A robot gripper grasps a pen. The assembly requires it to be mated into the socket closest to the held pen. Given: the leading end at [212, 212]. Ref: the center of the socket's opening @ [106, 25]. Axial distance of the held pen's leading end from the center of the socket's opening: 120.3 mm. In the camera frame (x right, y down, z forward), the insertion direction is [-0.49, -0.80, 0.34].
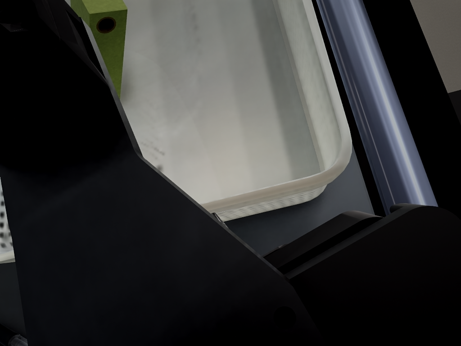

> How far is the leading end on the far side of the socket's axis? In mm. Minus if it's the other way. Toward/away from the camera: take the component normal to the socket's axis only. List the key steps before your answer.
Leading end at [212, 212], socket at [106, 25]
Gap along the axis ≈ 120.3 mm
Pushed straight in, it lands at [108, 27]
Its miss has a component of 2.9 px away from the camera
Scale that way ≈ 1.43 px/mm
Offset = 2.9 / 1.43 = 2.0 mm
=> 2.0

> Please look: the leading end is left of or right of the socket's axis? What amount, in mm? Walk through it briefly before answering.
Leading end at [212, 212], socket at [106, 25]
Gap along the axis ≈ 120.3 mm
Pushed straight in, it lands at [108, 27]
Its miss has a component of 0.5 px right
Scale that way ≈ 1.85 px/mm
Offset = 0.5 / 1.85 = 0.3 mm
=> 0.3 mm right
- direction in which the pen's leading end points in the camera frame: [-0.46, -0.81, 0.35]
